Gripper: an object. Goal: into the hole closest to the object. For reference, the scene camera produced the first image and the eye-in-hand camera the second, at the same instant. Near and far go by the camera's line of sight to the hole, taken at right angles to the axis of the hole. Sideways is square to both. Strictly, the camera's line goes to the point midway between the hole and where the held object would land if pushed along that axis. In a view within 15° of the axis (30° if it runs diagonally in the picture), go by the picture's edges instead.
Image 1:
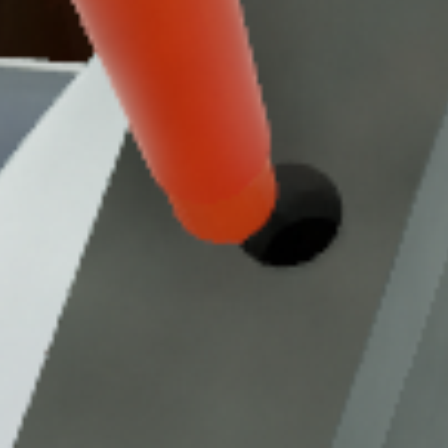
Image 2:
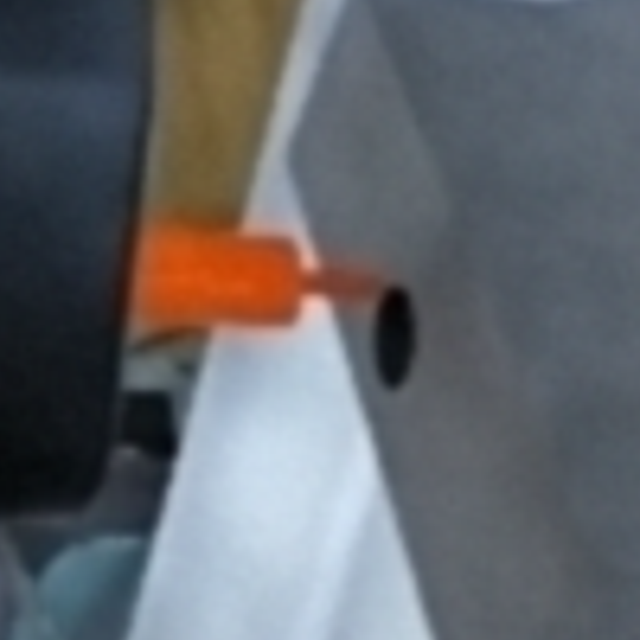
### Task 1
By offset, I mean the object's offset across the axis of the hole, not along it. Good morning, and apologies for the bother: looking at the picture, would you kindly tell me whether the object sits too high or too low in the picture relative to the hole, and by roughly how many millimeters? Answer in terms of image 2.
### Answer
Too high, by 4.2 mm
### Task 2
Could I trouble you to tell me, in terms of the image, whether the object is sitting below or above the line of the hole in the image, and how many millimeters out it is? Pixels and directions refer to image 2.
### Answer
Above, 4.2 mm
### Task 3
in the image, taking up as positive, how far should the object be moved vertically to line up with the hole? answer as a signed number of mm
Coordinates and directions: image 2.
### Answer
-4.2 mm
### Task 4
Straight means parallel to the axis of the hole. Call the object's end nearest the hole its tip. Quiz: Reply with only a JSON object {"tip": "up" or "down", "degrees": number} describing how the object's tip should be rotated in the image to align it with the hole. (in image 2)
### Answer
{"tip": "down", "degrees": 4}
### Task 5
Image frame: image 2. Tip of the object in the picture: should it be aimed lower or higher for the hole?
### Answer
lower
